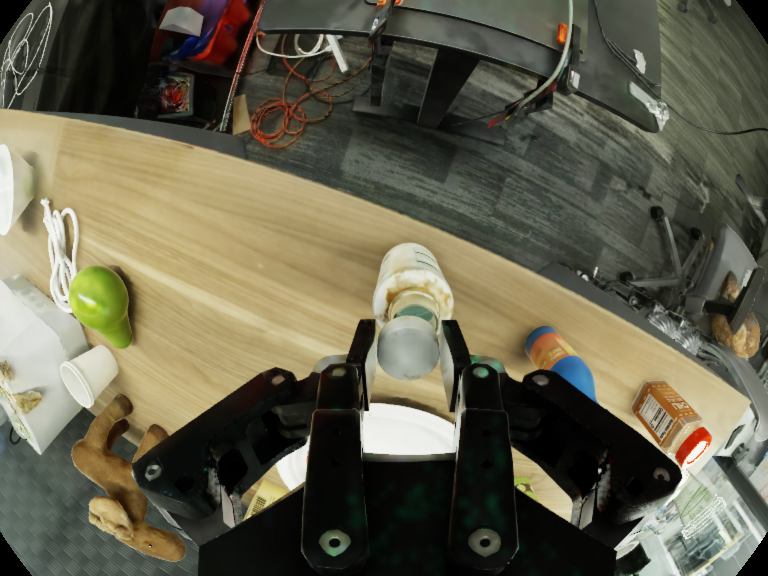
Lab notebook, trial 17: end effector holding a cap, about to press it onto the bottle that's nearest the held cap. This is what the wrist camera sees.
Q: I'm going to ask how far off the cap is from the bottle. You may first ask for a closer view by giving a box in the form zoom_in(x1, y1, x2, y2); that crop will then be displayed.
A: zoom_in(370, 280, 480, 390)
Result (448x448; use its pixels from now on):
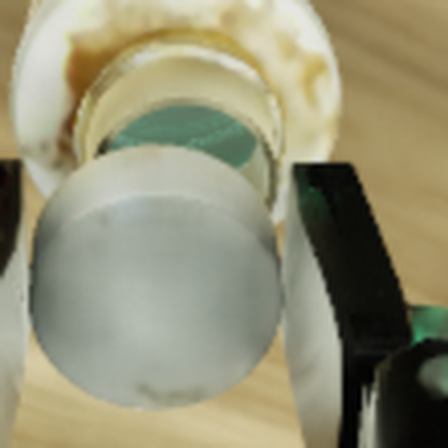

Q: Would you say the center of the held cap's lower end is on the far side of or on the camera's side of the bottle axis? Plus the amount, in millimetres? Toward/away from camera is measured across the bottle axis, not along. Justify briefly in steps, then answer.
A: Leading end at (154, 255), bottle at (184, 184)
Gap along the axis ≈ 5.0 mm
Pushed straight on, it lands at (153, 234)
Its miss has a component of 47.9 px away from the camera
Scale that way ≈ 7.93 px/mm
Offset = 47.9 / 7.93 = 6.0 mm
So: far side, 6.0 mm
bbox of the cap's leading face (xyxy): [31, 142, 277, 358]
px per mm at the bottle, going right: 9.0
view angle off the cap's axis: 29°
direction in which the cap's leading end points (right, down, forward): [0.05, -0.32, 0.94]
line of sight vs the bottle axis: 26°
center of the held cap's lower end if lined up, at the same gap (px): (185, 204)
